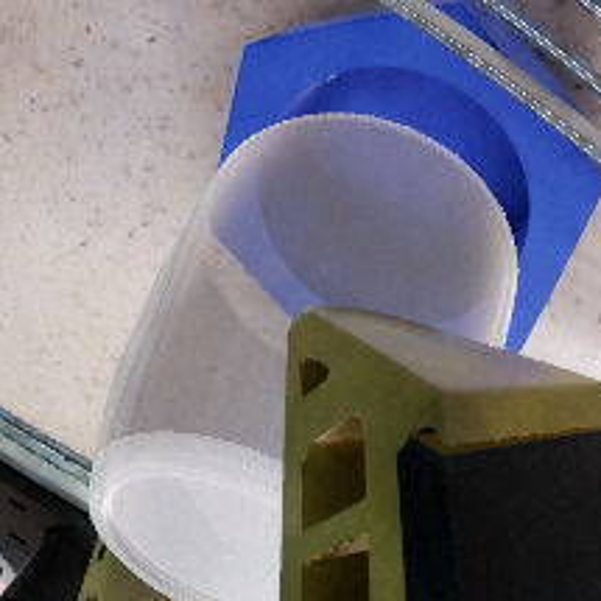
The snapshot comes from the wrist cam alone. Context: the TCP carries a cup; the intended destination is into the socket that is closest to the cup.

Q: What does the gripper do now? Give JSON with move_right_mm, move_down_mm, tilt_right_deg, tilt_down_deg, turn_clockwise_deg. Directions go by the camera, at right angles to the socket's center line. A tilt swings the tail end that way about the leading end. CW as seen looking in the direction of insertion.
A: {"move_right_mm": -0.9, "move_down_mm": -0.6, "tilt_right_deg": -3, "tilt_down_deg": -8, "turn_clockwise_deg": 0}
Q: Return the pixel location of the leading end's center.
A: (353, 263)
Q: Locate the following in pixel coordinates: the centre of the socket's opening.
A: (388, 205)
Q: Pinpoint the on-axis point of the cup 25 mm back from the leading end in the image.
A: (324, 332)
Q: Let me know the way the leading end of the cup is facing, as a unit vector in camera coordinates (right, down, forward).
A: [0.29, -0.66, 0.70]
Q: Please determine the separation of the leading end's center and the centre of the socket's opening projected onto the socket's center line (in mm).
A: 35.6
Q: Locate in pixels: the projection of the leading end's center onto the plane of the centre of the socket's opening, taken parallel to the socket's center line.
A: (391, 207)
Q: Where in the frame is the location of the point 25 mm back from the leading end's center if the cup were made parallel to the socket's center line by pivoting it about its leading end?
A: (317, 316)
